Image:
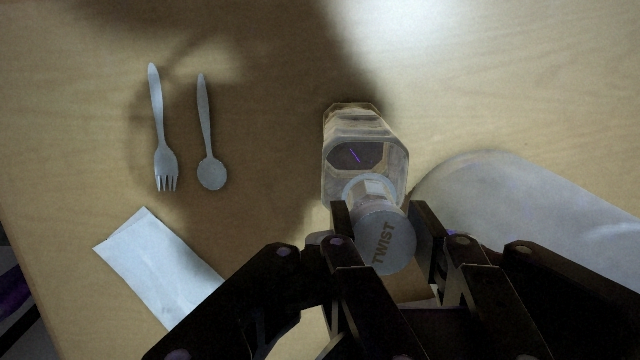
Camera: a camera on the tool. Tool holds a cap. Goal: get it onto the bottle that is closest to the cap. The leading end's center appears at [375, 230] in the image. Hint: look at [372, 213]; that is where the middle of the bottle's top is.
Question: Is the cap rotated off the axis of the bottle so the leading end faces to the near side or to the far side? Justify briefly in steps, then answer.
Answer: Leading end at [375, 230]
20 mm back along its center line: [383, 243]
If it were straight, that would be at [380, 252]
The difference has a component of 7.9 px to the near side
At about 1.99 px/mm, that's 7.9 / 1.99 = 4.0 mm
Its tail end leans asin(4.0 / 20) = 12° that way, so its leading end points to the far side
=> Far side
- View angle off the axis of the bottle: 27°
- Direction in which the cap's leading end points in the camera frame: [-0.01, -0.14, 0.99]
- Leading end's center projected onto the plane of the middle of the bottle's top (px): [371, 213]
